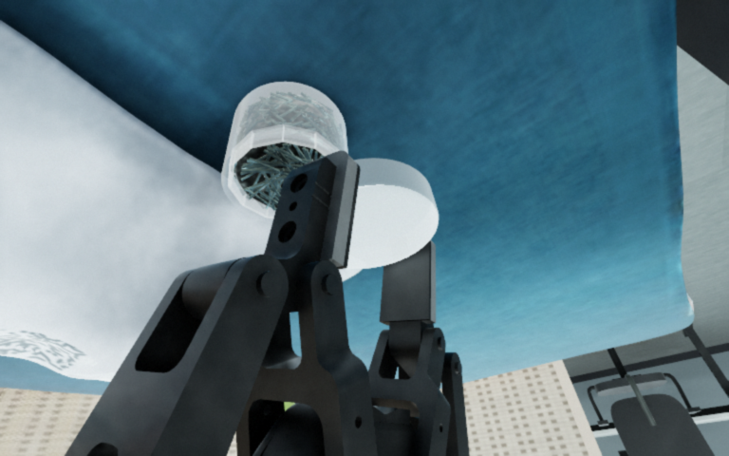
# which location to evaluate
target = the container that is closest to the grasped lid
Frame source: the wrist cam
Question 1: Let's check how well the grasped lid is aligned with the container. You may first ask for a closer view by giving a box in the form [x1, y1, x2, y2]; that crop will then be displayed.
[110, 0, 550, 440]
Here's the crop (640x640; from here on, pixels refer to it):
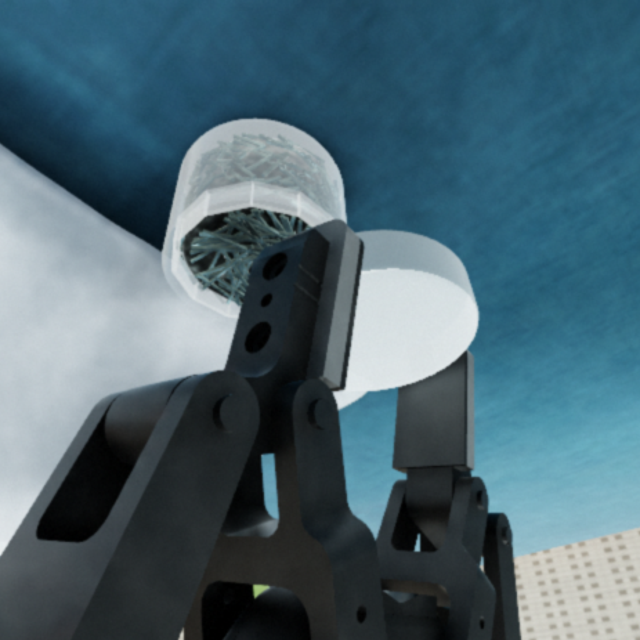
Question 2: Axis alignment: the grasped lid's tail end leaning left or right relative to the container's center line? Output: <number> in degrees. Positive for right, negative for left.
1
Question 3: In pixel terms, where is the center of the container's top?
(259, 270)
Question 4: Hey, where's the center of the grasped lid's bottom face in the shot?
(371, 304)
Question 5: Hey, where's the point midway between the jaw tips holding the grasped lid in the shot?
(385, 313)
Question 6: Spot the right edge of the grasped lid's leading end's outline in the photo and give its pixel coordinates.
(466, 300)
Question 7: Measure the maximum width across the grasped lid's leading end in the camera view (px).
198 px
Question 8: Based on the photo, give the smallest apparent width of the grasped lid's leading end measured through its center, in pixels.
127 px
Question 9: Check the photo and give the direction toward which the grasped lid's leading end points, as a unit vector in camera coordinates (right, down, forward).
[-0.12, -0.80, 0.59]
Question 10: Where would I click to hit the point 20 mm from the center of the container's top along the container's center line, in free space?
(256, 327)
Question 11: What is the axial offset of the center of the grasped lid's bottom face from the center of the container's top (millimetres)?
12.8 mm
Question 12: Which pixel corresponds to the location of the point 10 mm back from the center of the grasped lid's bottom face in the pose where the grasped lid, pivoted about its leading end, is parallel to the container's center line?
(374, 333)
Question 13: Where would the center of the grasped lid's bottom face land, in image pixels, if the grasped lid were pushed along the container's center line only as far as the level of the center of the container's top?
(367, 270)
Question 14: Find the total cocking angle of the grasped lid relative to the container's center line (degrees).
1°
